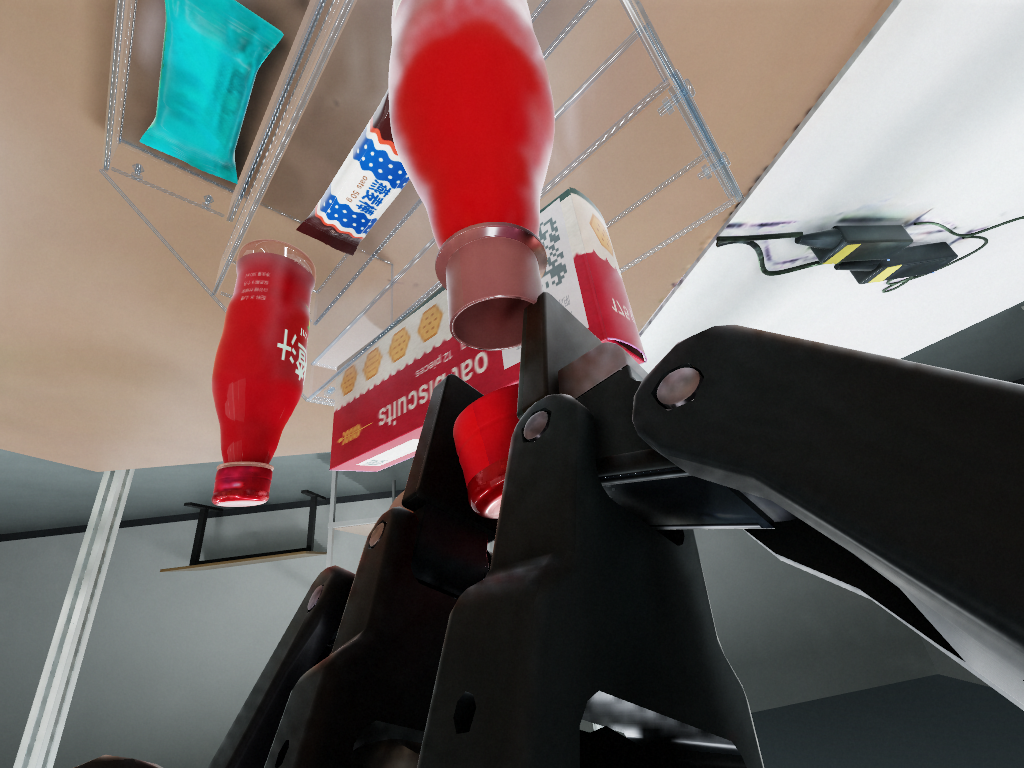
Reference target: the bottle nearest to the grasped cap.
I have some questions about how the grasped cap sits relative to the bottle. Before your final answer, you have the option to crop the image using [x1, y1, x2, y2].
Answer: [350, 260, 590, 500]
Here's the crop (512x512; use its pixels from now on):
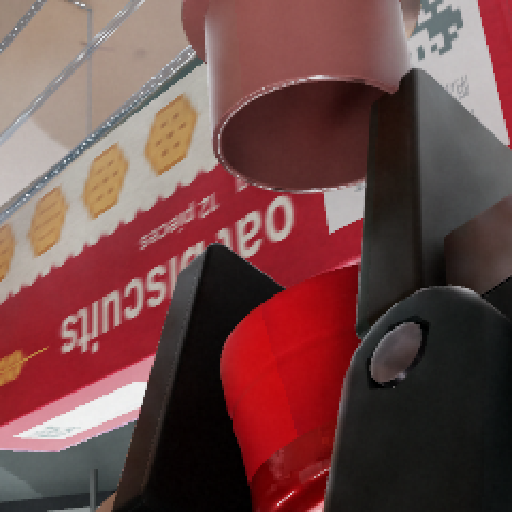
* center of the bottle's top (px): [318, 142]
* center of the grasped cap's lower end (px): [349, 332]
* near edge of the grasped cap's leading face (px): [337, 266]
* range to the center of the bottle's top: 9.2 cm
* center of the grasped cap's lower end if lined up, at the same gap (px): [341, 320]
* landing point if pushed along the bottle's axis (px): [325, 160]

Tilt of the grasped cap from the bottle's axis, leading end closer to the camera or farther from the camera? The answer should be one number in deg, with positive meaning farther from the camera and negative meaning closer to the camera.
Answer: 7

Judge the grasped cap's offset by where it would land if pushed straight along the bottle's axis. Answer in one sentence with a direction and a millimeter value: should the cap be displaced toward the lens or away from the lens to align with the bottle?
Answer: It should be displaced 4.1 mm toward the lens.

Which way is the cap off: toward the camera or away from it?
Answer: Away from the camera, 4.1 mm.

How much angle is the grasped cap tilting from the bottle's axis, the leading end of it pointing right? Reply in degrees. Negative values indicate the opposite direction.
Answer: -10

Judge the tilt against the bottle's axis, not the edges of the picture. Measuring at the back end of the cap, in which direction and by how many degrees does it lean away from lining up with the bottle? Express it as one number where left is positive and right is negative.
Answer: -10°
